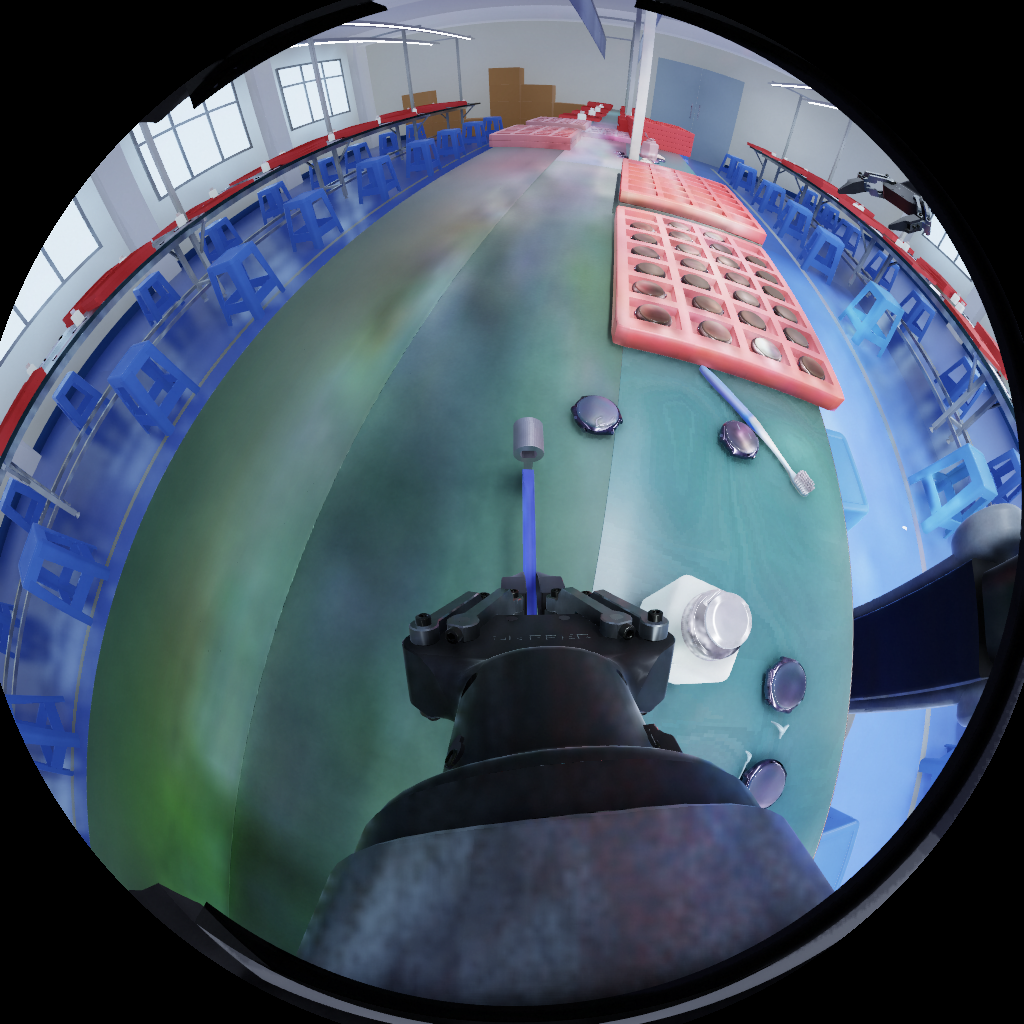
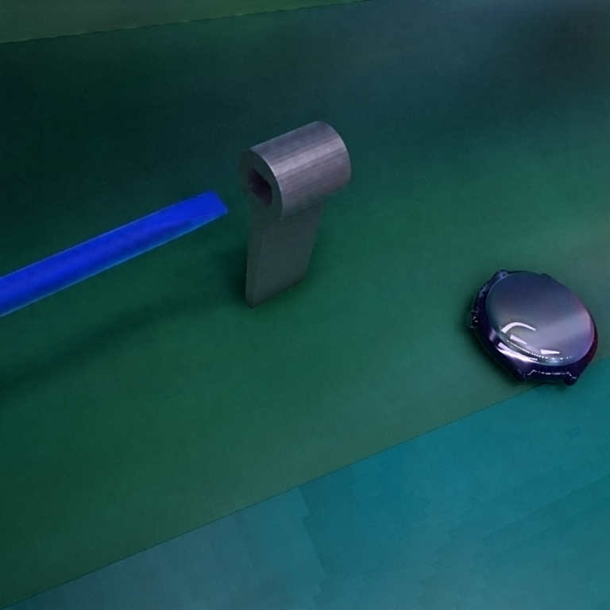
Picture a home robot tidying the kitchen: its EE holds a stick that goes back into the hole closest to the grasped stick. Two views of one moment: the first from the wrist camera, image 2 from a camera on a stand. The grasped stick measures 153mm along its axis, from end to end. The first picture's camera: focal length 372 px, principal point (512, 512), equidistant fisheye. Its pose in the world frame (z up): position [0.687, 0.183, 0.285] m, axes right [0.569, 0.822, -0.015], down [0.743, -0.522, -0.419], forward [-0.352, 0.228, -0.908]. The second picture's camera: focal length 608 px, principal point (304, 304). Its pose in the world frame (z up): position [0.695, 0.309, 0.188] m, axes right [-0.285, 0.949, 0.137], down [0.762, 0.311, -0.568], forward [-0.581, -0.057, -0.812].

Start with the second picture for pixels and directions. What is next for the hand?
It's lined up and straight, so push it straight in.

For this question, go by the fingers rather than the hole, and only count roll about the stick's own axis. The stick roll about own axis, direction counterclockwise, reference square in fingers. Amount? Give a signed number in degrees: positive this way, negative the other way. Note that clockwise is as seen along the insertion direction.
-5

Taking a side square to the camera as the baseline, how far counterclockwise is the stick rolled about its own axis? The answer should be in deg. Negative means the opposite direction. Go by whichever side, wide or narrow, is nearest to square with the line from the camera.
33
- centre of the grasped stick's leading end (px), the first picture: (528, 469)
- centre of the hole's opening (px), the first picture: (528, 454)
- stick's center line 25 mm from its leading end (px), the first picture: (528, 501)
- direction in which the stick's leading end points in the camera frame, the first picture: [0.00, -0.91, 0.42]
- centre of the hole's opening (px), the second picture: (259, 186)
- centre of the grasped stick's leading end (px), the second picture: (220, 201)
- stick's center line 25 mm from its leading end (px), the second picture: (141, 235)
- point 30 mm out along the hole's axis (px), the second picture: (169, 226)
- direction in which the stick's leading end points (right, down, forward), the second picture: [0.78, -0.44, 0.45]
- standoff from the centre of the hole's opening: 13 mm
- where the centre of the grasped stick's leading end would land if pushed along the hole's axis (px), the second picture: (258, 184)
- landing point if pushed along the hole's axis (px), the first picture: (527, 454)

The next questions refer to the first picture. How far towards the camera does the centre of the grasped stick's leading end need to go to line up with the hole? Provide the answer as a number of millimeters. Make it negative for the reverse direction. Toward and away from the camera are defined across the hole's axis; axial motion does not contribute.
0
